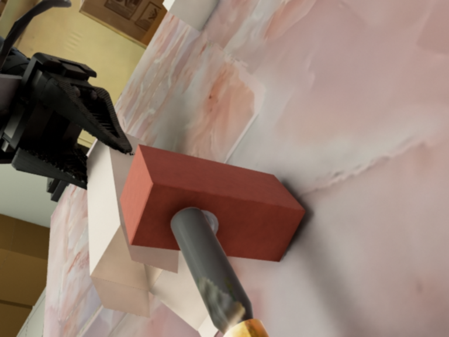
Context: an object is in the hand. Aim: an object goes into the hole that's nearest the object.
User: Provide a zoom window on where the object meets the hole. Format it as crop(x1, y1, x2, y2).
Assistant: crop(90, 147, 280, 337)
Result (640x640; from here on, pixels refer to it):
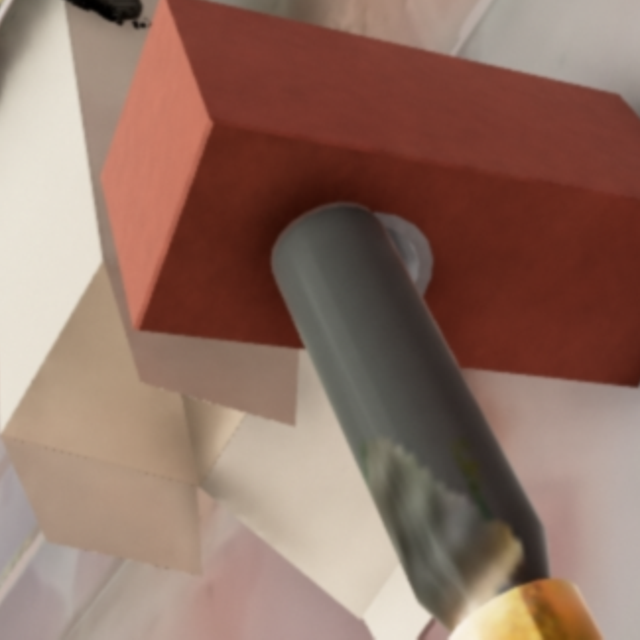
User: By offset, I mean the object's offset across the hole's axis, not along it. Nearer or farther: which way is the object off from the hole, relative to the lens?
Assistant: Nearer
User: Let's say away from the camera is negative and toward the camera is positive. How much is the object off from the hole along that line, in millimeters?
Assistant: +10 mm
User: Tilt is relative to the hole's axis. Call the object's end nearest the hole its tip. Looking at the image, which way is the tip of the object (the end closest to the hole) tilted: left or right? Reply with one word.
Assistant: left
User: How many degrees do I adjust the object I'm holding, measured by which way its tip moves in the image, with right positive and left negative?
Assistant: 2°
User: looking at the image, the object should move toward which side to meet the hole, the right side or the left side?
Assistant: the right side
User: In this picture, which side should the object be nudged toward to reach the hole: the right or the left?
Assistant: It should be nudged toward the right.
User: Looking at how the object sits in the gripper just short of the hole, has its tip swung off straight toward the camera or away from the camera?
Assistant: Its tip has swung 14° toward the camera.
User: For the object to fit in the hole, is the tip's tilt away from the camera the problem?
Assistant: No
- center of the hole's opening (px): [359, 277]
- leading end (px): [325, 243]
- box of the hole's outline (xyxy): [299, 225, 418, 328]
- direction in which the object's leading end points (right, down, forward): [-0.40, -0.62, 0.67]
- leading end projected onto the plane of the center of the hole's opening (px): [320, 233]
